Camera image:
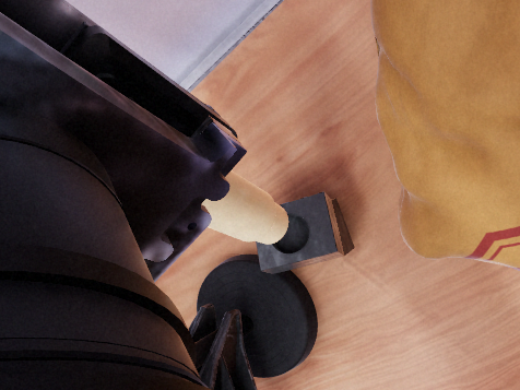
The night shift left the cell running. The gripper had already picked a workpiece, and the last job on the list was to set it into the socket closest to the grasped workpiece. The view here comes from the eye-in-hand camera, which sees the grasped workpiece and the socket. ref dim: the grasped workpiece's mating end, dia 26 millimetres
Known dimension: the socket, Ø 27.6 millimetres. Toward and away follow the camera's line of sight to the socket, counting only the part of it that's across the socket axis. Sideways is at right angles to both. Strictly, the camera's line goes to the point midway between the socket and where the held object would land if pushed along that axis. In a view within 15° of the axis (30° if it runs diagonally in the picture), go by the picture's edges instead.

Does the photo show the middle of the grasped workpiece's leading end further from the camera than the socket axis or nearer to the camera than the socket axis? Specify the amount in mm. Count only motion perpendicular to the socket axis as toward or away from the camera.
2 mm further
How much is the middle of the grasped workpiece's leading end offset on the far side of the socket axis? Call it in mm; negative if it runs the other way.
+2
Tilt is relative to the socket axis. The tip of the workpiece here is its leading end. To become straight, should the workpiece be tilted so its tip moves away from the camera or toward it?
It should be tilted so its tip moves away from the camera.
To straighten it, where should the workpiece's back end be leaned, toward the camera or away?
It should be leaned toward the camera.
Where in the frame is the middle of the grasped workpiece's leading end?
(271, 224)
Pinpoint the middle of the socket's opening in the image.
(289, 233)
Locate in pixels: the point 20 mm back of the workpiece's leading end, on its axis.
(253, 216)
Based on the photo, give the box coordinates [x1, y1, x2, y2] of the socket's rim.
[269, 213, 309, 253]
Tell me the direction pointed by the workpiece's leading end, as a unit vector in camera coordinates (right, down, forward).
[0.61, 0.45, 0.66]
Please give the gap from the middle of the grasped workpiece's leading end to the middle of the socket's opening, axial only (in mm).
32
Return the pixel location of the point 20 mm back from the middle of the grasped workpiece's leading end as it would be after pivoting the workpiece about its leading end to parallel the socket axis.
(260, 218)
